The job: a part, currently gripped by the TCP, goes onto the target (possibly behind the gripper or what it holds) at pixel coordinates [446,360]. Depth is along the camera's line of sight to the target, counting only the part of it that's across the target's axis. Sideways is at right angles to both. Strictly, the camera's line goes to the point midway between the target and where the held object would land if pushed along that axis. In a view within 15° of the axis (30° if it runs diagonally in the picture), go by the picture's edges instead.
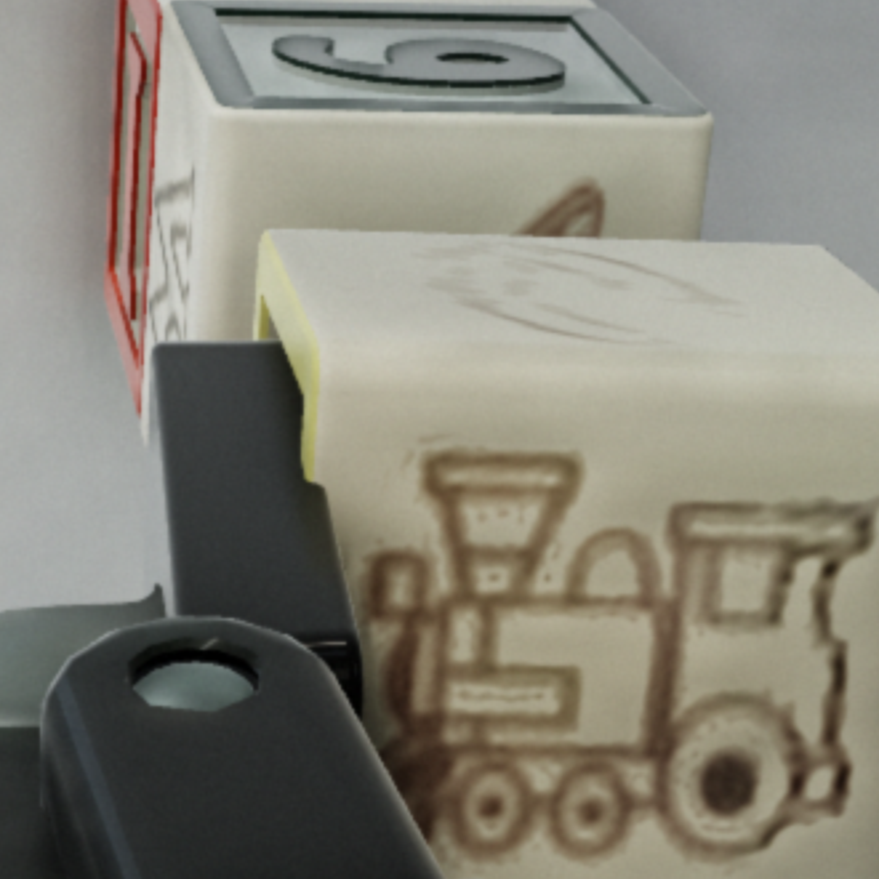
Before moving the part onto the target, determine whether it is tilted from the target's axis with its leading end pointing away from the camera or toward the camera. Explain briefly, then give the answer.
Leading end at [519, 486]
20 mm back along its center line: [586, 598]
If it were straight, that would be at [602, 635]
The difference has a component of 39.7 px toward the camera
At about 18.45 px/mm, that's 39.7 / 18.45 = 2.2 mm
Its rear end leans asin(2.2 / 20) = 6° that way, so its leading end points away from the camera
Answer: Away

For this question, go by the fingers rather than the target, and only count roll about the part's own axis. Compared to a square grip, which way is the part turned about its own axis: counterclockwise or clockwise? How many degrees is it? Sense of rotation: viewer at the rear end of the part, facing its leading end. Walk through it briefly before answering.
Across its leading end, its midline runs from [243, 478] to [793, 494]
Square in the fingers, that would run from [243, 486] to [794, 487]
So it's rolled about 2° clockwise
Answer: Clockwise, 2°

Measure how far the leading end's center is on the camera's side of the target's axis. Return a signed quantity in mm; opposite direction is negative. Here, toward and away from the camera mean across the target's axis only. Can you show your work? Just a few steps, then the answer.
Leading end at [519, 486], target at [446, 360]
Gap along the axis ≈ 20.2 mm
Pushed straight on, it lands at [450, 364]
Its miss has a component of 5.1 px away from the camera
Scale that way ≈ 15.45 px/mm
Offset = 5.1 / 15.45 = 0.3 mm
Answer: -0.3

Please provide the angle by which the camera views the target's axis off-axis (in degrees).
22°

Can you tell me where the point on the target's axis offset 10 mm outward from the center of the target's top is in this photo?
[478, 417]
